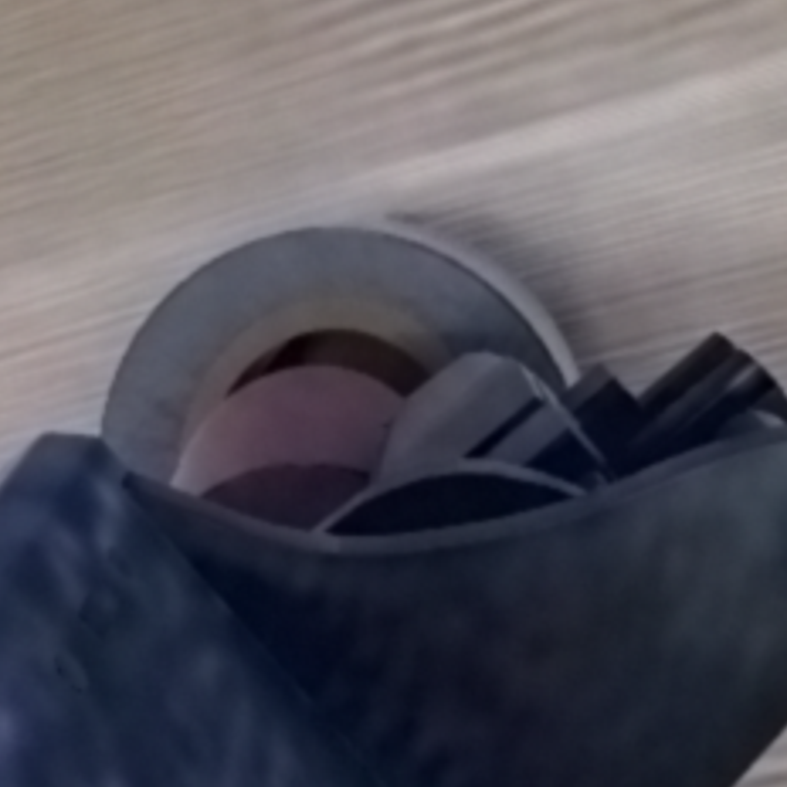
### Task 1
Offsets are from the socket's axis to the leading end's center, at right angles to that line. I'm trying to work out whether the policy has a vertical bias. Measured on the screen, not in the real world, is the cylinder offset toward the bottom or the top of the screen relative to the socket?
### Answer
Bottom
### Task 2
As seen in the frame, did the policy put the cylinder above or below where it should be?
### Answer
Below
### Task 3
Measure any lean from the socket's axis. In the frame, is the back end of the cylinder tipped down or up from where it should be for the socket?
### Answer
down
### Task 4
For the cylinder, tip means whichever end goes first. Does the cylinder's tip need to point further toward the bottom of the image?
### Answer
Yes
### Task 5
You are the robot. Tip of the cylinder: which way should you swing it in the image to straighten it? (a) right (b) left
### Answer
a
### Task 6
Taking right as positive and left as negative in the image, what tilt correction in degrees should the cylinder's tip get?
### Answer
10°
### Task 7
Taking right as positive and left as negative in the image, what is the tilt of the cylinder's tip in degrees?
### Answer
-10°
